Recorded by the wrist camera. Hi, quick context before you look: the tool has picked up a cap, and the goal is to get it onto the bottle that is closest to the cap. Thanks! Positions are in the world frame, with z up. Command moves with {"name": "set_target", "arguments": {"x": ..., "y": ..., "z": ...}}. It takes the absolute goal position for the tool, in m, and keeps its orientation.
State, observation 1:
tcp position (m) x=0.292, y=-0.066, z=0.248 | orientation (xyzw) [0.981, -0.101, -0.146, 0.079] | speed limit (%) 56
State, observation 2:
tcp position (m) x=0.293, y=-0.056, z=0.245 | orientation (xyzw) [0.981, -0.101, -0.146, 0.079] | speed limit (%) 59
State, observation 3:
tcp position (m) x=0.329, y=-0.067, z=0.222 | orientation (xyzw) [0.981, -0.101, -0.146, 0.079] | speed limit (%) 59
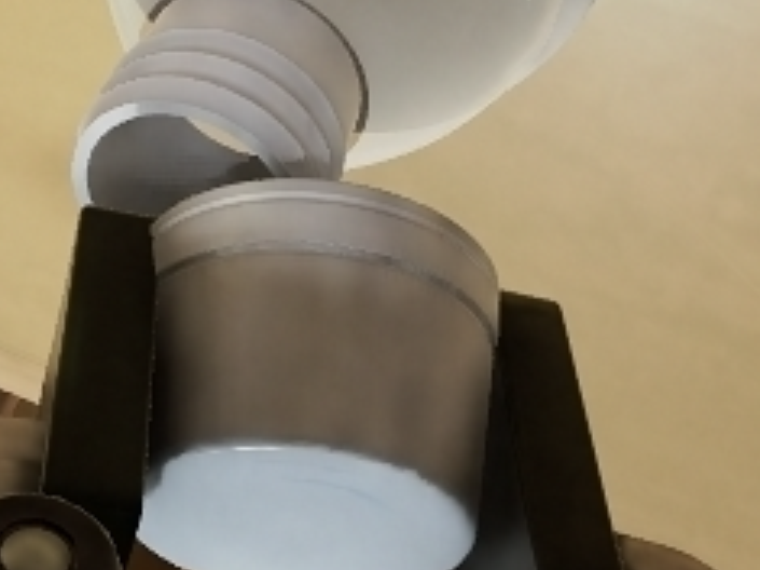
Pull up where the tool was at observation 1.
x=0.292, y=-0.066, z=0.248
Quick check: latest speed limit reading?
59%
